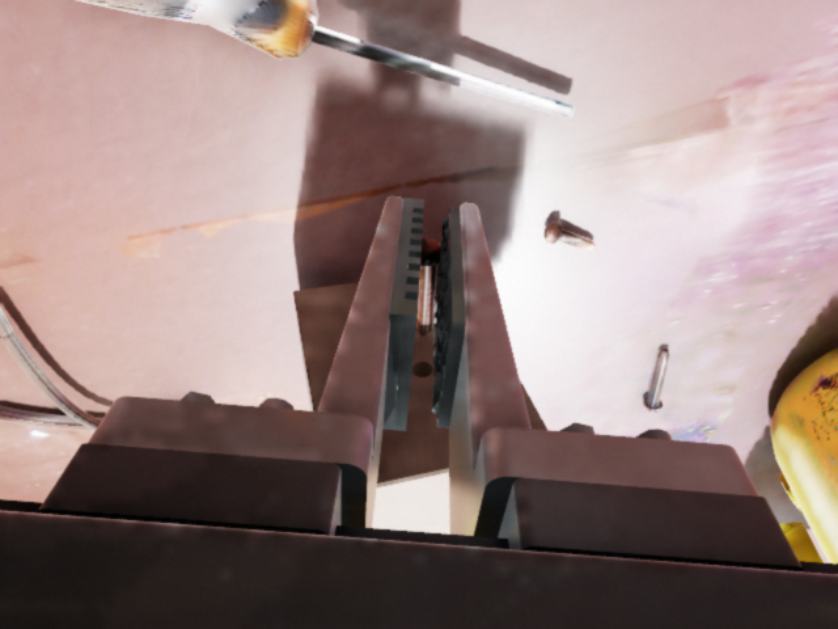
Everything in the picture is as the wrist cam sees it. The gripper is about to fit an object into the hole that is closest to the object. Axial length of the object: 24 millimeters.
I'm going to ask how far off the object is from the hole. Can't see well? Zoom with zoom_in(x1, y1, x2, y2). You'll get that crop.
zoom_in(290, 170, 550, 430)
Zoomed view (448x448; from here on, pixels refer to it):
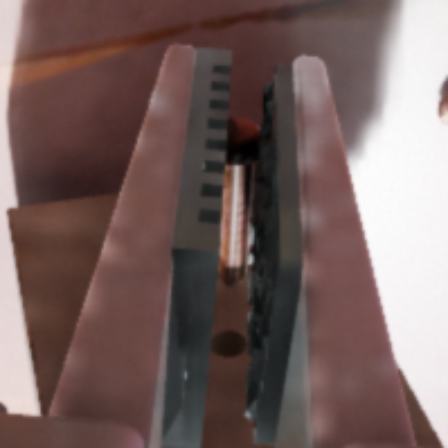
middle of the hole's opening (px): (228, 343)
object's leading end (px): (231, 282)
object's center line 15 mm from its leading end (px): (234, 191)
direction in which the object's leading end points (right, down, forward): [-0.02, 0.76, 0.65]
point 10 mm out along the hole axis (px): (230, 291)
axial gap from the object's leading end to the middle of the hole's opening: 13 mm
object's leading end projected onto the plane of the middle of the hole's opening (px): (228, 353)
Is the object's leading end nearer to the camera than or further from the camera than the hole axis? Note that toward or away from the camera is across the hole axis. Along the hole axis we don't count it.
nearer
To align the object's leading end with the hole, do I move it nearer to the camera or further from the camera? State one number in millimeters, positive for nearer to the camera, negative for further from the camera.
-2
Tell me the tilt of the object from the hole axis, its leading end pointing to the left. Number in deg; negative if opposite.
0
